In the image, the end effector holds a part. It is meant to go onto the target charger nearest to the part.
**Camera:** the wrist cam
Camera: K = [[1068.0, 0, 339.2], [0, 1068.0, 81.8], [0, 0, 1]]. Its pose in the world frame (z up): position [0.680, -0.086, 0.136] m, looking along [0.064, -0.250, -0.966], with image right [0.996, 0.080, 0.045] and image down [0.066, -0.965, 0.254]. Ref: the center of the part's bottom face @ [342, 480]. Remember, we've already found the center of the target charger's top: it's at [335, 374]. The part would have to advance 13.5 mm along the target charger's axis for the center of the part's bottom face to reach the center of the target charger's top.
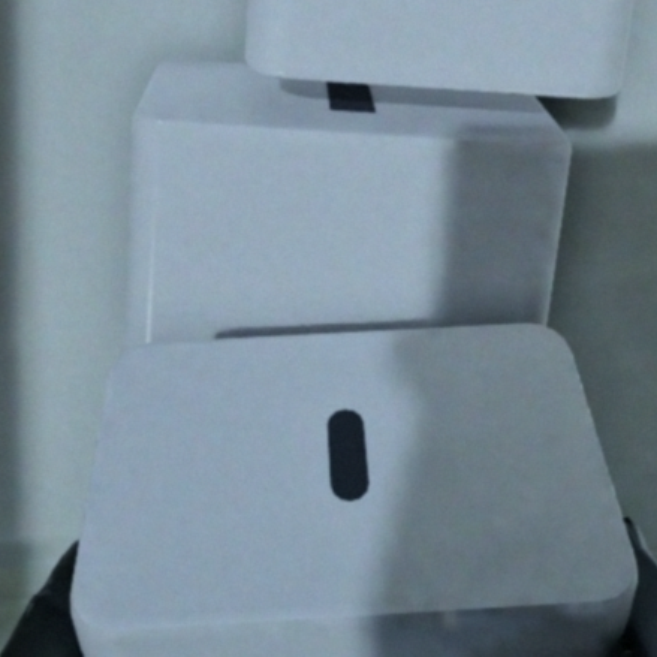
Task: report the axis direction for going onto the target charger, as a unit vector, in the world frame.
[0.00, 0.00, -1.00]

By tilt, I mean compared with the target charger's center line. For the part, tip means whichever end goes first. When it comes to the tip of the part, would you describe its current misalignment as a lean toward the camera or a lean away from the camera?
Toward

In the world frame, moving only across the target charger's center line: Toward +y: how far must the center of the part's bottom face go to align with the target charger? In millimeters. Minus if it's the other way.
3.8

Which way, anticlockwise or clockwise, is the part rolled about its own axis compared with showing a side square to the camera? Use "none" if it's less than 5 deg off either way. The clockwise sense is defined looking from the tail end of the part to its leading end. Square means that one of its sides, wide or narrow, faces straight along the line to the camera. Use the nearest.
none

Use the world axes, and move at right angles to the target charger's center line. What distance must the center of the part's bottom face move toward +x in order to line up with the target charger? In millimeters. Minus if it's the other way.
-0.5

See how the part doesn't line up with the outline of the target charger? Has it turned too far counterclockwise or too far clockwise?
counterclockwise

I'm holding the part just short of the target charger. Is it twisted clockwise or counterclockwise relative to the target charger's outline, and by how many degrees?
Counterclockwise, 6.5 degrees.

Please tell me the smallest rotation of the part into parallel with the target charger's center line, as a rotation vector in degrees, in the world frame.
[-18, -2, 0]

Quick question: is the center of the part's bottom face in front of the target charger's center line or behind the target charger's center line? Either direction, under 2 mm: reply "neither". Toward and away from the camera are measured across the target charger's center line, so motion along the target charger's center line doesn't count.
Behind

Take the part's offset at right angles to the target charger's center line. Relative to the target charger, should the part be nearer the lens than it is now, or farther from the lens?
Nearer

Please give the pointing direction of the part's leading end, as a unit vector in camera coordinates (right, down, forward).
[-0.05, -0.55, 0.84]

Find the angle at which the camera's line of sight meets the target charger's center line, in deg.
30.2

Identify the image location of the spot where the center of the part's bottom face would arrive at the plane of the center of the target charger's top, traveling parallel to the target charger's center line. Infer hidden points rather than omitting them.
[336, 405]

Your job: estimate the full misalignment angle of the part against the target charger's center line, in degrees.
18.4
